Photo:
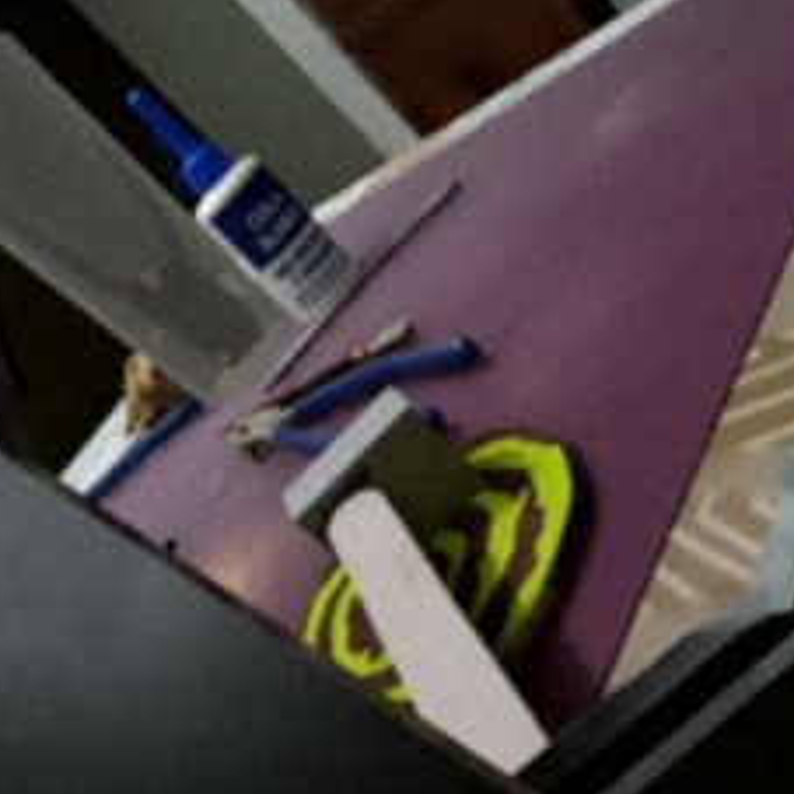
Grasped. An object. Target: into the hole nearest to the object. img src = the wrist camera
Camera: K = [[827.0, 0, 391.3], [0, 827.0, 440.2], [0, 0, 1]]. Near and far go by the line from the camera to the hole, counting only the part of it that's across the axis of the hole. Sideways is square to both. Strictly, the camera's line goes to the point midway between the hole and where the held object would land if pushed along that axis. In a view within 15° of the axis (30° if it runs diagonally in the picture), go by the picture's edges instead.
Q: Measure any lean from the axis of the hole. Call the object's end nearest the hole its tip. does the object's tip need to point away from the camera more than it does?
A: yes
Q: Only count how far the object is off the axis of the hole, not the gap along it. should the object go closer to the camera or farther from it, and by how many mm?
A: closer to the camera, 2.3 mm
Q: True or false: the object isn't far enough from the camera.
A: False
